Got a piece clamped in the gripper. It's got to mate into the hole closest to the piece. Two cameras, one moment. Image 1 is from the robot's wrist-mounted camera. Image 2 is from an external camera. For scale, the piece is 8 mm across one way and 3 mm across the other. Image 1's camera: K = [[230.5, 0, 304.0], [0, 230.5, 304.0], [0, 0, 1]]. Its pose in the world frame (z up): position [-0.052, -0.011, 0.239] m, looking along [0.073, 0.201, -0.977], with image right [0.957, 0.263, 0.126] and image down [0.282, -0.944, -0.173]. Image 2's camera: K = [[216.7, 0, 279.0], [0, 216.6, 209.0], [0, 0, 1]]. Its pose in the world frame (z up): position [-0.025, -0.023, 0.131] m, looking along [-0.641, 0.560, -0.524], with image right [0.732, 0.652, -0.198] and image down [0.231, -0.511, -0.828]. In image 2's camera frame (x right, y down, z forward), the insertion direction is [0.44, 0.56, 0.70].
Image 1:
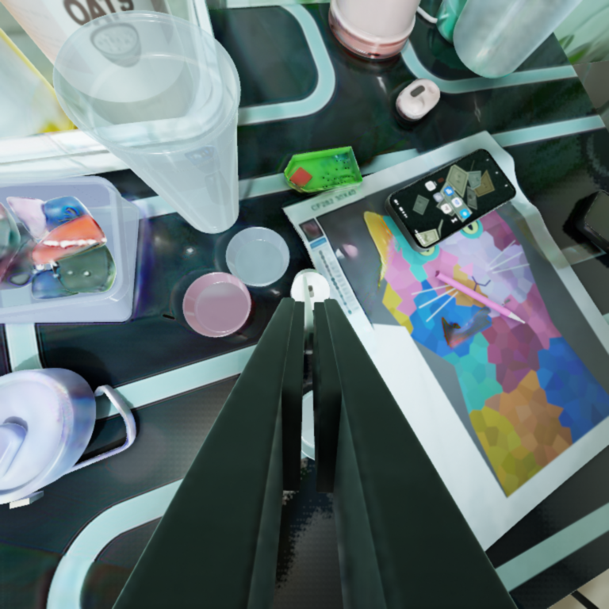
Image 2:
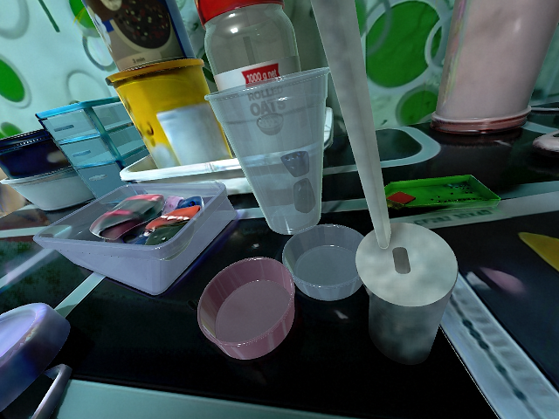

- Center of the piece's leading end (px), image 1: (303, 281)
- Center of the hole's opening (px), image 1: (310, 291)
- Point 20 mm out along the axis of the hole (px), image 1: (311, 296)
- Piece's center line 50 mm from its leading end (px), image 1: (305, 297)
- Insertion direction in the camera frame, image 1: [-0.01, -0.21, 0.98]
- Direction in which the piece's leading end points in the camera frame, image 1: [-0.02, -0.26, 0.97]
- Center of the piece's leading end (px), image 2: (385, 238)
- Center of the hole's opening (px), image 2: (401, 260)
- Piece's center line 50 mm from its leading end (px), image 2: (361, 129)
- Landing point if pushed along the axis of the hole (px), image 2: (385, 239)
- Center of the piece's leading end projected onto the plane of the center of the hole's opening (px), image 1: (303, 281)
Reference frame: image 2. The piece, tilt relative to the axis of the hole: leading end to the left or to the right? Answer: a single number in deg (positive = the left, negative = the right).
0
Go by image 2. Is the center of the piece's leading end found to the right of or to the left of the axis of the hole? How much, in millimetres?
Left, 3.8 mm
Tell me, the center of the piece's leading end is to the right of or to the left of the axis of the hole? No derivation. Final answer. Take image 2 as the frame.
Left
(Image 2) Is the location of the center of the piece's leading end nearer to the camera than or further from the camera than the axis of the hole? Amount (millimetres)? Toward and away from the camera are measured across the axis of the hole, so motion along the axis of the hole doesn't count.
Further, 8.2 mm
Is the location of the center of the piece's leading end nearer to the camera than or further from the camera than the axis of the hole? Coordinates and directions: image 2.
Further
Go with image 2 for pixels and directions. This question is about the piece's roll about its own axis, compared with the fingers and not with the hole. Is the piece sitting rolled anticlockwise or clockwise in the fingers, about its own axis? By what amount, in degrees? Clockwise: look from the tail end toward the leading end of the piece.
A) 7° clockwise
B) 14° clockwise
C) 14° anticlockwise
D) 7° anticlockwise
A
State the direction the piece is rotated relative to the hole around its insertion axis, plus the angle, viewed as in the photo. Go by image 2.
clockwise, 17°
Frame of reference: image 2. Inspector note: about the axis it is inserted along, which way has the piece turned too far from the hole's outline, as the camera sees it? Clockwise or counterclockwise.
clockwise
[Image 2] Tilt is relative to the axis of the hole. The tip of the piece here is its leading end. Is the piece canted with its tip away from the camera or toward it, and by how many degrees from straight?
Tip away from the camera, 3°
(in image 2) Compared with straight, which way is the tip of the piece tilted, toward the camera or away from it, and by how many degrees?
Away from the camera, 3°
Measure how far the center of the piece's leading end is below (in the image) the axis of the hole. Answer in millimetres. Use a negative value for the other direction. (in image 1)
-7.4
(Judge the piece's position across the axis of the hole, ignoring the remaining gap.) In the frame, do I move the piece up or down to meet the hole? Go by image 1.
down
